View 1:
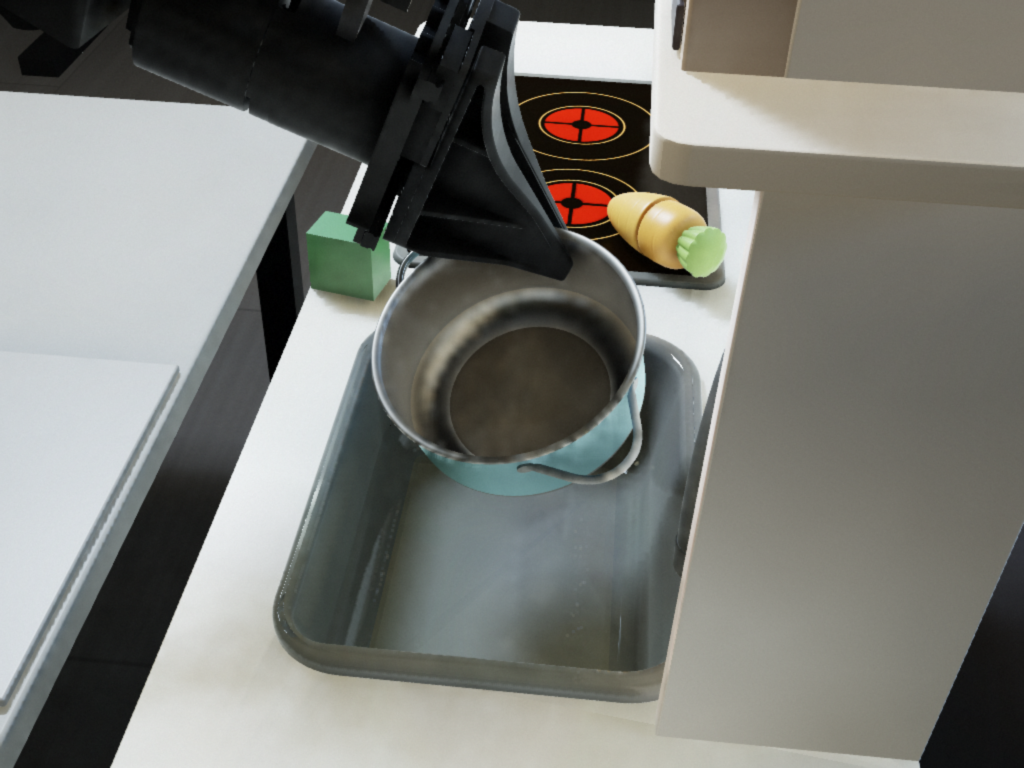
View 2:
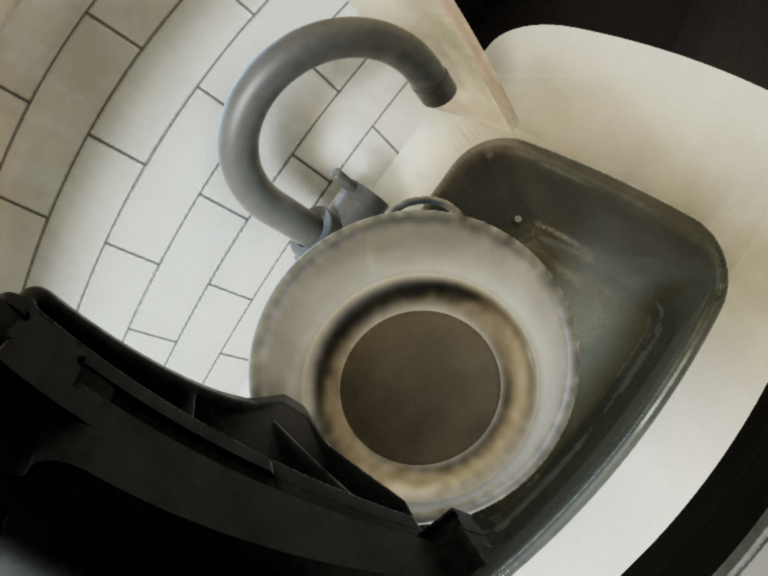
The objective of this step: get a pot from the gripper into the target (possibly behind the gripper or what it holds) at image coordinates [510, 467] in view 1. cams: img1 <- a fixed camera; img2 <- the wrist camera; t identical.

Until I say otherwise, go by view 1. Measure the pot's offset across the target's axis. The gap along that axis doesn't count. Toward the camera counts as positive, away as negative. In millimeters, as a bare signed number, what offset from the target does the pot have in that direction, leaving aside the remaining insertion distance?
-24

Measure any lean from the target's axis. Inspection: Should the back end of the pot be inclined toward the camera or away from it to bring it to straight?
The back end should be inclined 22° away from the camera.

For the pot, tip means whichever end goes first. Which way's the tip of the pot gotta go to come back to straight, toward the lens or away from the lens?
Toward

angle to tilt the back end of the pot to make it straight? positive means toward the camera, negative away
-22°

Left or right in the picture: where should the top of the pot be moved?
Right

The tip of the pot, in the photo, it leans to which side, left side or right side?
right

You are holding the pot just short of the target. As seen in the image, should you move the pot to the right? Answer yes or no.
No

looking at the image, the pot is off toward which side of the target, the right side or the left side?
the right side
